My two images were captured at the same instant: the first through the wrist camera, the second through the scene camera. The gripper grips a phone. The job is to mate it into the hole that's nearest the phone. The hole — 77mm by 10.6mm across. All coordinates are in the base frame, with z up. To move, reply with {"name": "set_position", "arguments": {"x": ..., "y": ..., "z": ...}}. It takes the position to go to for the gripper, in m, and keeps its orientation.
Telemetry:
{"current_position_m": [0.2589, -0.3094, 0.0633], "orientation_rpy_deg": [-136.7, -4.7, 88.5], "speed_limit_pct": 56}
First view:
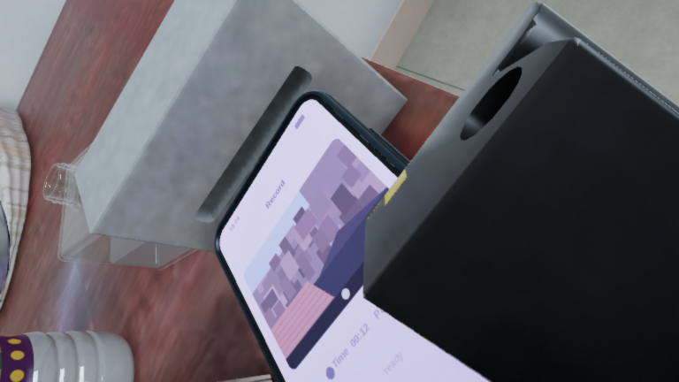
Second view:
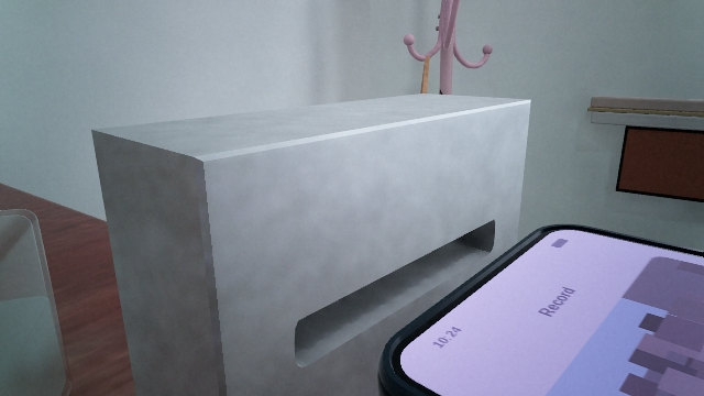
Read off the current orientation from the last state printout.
[-136.7, -4.7, 88.5]

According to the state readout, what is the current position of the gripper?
[0.2589, -0.3094, 0.0633]

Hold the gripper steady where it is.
{"name": "set_position", "arguments": {"x": 0.2589, "y": -0.3094, "z": 0.0633}}
